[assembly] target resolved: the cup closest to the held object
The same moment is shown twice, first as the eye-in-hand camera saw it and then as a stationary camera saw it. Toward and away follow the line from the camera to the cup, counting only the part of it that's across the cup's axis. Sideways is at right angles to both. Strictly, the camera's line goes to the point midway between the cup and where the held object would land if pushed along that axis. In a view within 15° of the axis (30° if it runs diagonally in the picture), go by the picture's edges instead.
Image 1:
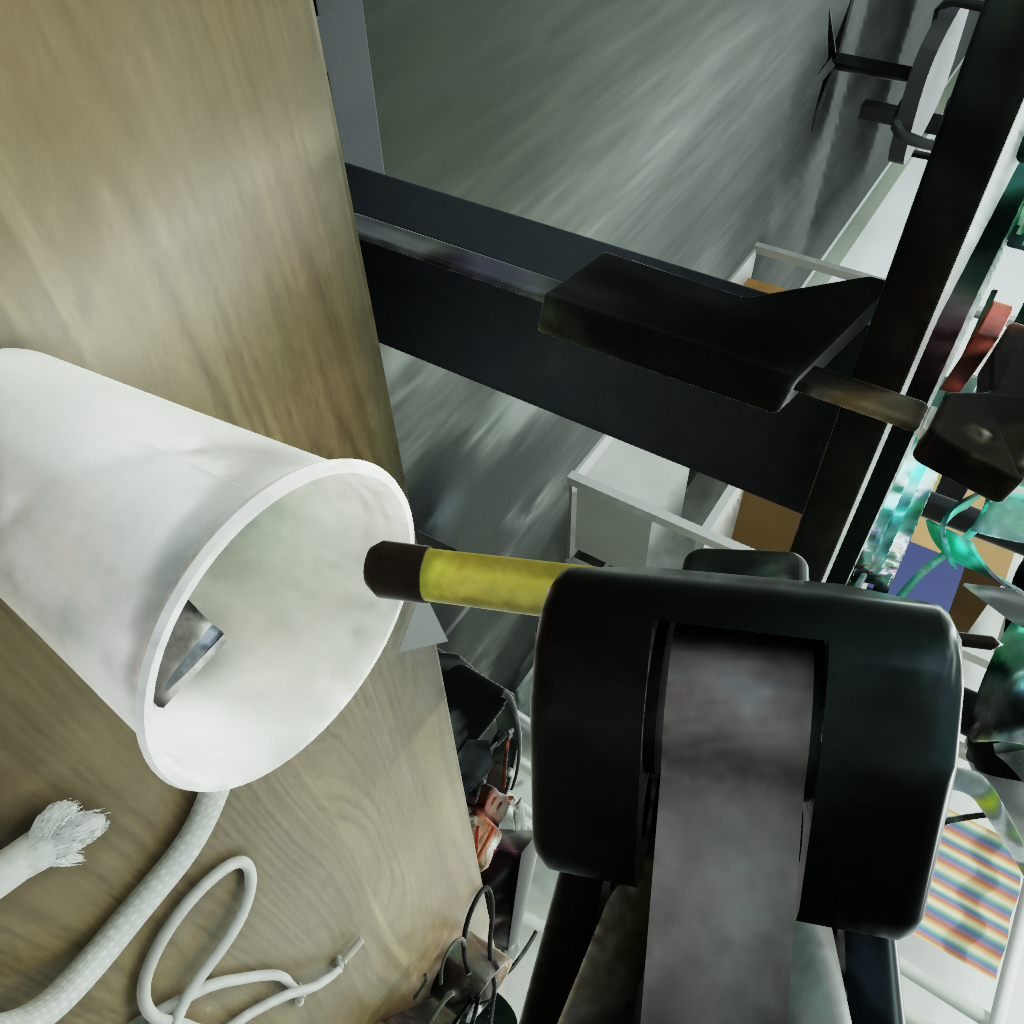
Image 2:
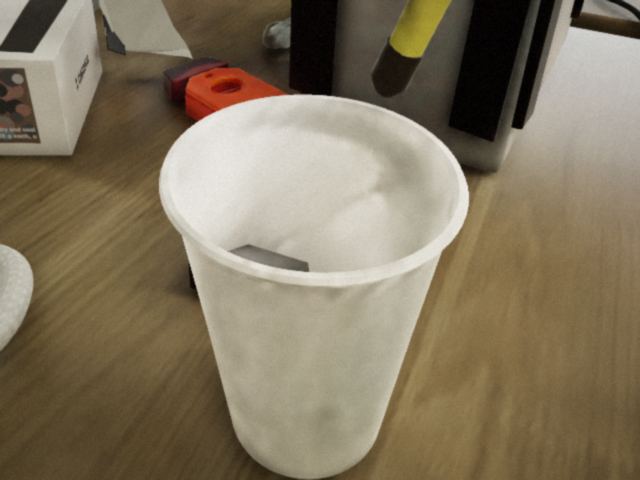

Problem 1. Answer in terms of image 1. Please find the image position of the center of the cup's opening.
[300, 630]
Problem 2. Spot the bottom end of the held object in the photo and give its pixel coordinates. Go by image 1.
[371, 569]
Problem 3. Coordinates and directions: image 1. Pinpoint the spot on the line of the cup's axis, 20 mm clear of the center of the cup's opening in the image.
[365, 669]
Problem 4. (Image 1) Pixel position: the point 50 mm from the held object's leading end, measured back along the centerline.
[600, 603]
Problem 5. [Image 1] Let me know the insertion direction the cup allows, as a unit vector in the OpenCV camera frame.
[-0.84, -0.39, 0.37]
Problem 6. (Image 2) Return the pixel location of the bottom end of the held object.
[384, 89]
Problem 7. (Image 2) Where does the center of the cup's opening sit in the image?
[312, 171]
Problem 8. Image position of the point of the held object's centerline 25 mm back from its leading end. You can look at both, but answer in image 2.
[424, 9]
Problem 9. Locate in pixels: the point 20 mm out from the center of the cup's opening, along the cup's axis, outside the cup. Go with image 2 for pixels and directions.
[316, 107]
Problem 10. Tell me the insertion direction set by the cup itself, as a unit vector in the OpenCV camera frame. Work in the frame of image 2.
[-0.05, 0.79, 0.62]
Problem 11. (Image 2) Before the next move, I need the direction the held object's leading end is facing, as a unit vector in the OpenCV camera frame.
[-0.36, 0.71, 0.61]
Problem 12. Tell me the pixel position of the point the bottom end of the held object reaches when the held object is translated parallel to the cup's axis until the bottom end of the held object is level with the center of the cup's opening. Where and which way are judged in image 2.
[378, 142]
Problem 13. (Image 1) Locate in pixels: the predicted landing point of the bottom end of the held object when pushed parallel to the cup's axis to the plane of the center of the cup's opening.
[309, 536]
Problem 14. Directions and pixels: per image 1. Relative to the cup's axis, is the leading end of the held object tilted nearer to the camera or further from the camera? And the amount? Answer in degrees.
Nearer, 3°
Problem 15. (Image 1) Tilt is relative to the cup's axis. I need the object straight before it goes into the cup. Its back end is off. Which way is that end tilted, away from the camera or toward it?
Away from the camera.
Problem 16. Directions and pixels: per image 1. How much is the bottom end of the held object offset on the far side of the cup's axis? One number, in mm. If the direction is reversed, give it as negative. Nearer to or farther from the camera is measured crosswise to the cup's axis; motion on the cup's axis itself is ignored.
-17.7
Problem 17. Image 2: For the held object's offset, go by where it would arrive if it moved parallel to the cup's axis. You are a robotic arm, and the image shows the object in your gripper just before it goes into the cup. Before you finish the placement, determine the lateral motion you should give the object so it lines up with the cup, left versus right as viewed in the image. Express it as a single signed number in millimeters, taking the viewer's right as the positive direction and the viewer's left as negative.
-18.2 mm
